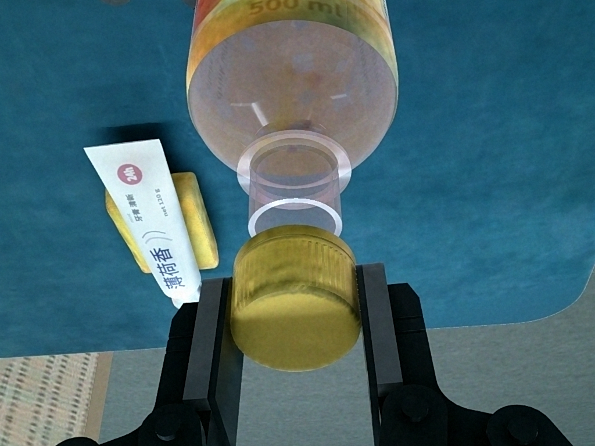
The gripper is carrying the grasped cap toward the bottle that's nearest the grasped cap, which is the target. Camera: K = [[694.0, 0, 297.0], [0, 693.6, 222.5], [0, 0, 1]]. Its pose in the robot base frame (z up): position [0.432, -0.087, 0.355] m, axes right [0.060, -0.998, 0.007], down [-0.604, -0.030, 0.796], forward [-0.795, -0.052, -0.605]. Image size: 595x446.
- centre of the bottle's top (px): (295, 228)
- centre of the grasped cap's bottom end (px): (295, 271)
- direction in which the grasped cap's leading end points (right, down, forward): [-0.01, -0.64, 0.76]
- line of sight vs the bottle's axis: 53°
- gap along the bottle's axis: 17 mm
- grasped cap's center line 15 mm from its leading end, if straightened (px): (295, 324)
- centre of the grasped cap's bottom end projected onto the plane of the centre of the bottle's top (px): (294, 218)
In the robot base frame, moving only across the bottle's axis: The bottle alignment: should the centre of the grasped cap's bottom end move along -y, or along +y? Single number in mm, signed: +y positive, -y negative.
0
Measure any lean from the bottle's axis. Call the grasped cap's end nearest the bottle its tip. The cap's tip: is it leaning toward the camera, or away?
away
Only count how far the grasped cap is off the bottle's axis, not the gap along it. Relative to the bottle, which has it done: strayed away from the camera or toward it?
toward
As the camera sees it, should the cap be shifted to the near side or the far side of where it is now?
the far side
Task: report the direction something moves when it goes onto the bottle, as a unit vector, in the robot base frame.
[0.00, 0.00, -1.00]
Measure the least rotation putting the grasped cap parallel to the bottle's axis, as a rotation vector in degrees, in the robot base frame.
[1, -13, 0]
